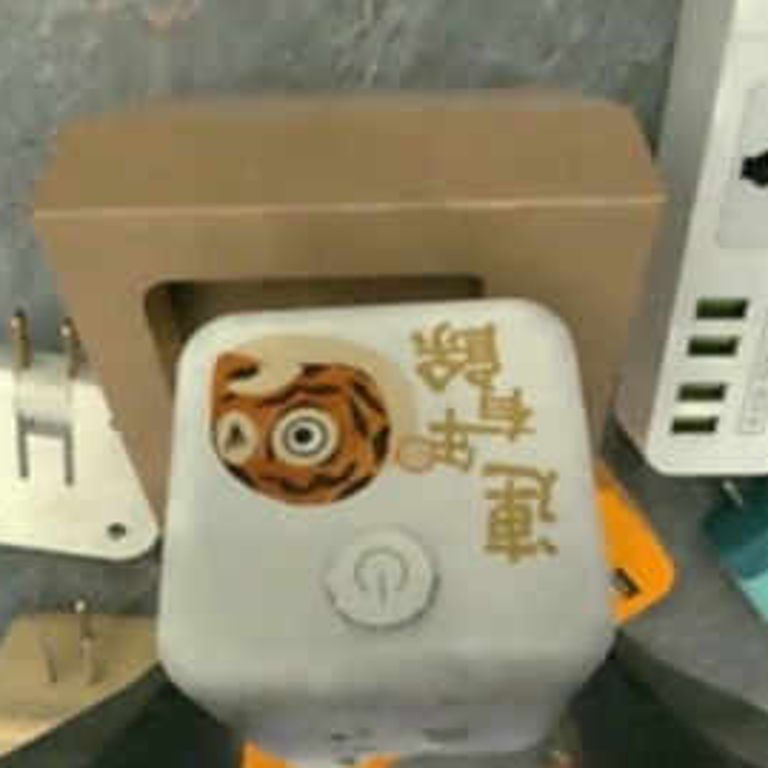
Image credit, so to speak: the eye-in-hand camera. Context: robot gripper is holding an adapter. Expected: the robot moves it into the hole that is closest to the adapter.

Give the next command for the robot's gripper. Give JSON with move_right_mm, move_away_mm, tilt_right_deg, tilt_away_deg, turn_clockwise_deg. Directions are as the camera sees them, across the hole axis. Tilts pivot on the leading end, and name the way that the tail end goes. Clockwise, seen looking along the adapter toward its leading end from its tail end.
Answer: {"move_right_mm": -9.7, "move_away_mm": 15.4, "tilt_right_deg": -1, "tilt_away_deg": -13, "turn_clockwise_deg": 2}

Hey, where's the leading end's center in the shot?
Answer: [382, 401]

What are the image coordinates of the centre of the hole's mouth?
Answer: [330, 410]

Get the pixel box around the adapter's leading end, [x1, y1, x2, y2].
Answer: [206, 288, 540, 480]

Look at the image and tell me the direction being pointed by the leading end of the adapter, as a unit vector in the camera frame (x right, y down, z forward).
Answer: [-0.04, -0.92, 0.39]

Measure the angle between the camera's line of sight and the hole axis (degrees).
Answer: 44

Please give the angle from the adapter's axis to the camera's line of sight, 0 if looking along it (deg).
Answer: 57

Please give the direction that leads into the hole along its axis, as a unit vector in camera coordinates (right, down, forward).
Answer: [-0.03, -0.81, 0.59]

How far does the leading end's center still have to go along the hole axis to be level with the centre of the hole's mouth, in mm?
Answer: 13.5 mm

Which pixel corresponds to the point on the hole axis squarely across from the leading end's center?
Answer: [329, 460]

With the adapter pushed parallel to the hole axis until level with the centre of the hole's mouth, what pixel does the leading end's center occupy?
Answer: [381, 351]
